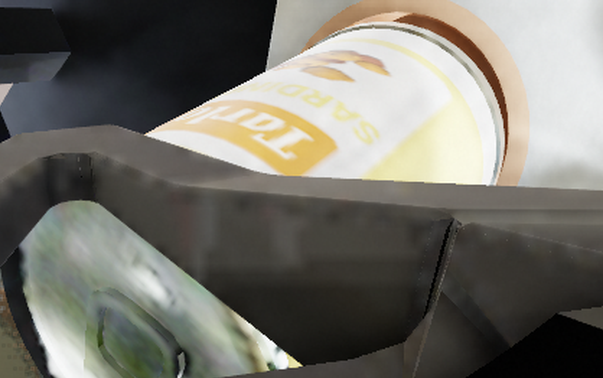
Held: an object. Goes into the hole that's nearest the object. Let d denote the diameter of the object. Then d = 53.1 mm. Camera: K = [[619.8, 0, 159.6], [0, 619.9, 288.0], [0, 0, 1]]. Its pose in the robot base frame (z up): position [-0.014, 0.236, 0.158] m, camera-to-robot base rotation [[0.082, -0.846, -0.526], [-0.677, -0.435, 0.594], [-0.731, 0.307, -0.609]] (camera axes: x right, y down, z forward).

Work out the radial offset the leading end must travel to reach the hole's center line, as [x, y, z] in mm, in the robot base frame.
[-1.4, 3.9, 0.0]

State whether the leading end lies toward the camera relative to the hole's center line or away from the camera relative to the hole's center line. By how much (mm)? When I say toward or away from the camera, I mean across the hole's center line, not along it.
Toward, 4.0 mm

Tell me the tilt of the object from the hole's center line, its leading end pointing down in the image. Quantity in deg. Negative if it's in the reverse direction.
-11.4

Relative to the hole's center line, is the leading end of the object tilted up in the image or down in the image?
Up

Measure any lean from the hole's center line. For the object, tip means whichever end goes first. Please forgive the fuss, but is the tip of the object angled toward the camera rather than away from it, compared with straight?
No

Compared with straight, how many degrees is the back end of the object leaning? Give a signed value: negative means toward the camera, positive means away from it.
-2.7°

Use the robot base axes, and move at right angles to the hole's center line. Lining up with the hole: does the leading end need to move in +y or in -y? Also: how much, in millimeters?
+y, 3.9 mm

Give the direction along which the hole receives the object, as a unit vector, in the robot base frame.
[0.00, 0.00, -1.00]
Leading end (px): x=376, y=144
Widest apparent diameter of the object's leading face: 235 px
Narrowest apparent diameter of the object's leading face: 221 px
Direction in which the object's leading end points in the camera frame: [0.63, -0.48, 0.61]

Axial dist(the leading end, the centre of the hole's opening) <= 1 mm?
No
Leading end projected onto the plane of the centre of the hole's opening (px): x=400, y=137
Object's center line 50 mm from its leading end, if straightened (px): x=233, y=190
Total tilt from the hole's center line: 11.7 deg
